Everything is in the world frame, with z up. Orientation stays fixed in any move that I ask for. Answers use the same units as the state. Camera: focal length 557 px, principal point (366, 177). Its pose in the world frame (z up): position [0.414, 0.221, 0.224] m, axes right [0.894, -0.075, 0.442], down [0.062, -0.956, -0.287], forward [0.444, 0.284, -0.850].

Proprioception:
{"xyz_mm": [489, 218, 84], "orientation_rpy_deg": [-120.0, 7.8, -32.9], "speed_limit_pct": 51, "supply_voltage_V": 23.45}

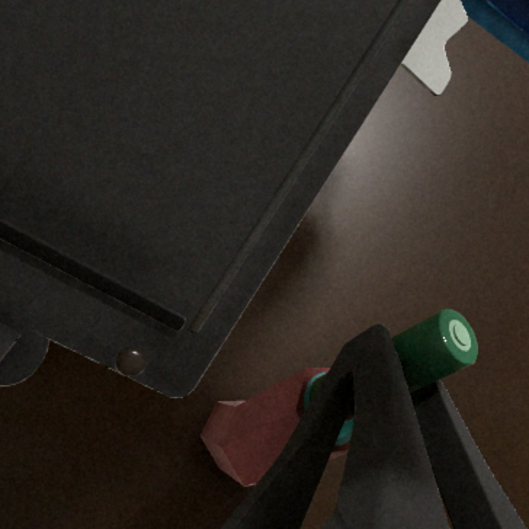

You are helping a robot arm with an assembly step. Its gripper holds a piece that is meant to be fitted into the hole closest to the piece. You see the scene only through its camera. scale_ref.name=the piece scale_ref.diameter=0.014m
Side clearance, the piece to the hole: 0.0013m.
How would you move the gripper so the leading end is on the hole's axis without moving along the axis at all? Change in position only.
[3, -1, -1]
